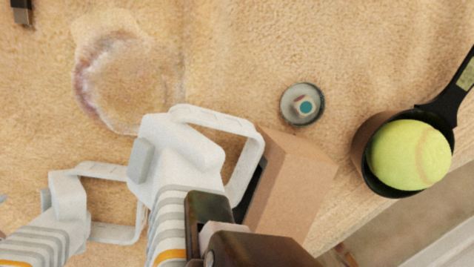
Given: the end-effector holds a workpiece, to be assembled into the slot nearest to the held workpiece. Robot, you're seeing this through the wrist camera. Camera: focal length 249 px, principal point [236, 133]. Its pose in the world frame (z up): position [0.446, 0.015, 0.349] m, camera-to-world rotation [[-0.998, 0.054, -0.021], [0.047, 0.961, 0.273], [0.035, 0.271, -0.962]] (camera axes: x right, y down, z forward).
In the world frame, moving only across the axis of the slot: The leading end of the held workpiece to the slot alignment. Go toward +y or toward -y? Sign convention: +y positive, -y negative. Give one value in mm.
+28.0
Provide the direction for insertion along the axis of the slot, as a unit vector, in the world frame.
[-0.91, 0.36, -0.20]
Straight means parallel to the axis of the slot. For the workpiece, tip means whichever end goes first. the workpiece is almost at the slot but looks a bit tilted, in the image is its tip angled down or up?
its tip is angled up.
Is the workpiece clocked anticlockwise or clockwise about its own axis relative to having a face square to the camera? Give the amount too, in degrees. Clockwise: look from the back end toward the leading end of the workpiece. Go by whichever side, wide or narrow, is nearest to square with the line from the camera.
29.8 deg clockwise
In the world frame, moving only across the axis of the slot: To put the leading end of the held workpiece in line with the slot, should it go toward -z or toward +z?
+z
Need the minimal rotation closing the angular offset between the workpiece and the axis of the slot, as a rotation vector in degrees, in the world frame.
[2, 4, 0]
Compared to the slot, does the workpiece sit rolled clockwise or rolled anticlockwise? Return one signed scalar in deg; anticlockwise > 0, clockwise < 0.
-7.2
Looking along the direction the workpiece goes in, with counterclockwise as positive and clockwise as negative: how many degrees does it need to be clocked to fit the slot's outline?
7.2°
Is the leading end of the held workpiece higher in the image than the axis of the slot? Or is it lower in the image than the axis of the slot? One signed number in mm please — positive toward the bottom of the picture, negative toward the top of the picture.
-29.0
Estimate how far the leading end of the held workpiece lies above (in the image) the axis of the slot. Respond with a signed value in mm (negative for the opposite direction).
+29.0
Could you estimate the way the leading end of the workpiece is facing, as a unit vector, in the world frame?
[-0.89, 0.35, -0.28]
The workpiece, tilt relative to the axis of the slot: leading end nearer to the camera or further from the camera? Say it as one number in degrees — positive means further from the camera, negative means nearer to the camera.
+4.2
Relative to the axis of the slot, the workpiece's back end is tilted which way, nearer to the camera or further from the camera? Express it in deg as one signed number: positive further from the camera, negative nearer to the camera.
-4.2
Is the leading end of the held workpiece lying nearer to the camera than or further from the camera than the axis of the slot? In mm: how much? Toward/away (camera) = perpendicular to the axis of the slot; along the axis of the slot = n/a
Hard to tell from this view: probably between 16.0 mm nearer and 6.0 mm nearer. I'd look again from closer, or from another side.
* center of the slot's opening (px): [242, 201]
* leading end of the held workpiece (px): [247, 168]
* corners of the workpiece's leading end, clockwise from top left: [255, 130], [267, 145], [238, 206], [231, 186]
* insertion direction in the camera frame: [0.92, 0.24, 0.31]
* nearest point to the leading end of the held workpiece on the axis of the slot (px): [237, 200]
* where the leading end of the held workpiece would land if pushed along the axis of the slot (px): [251, 169]
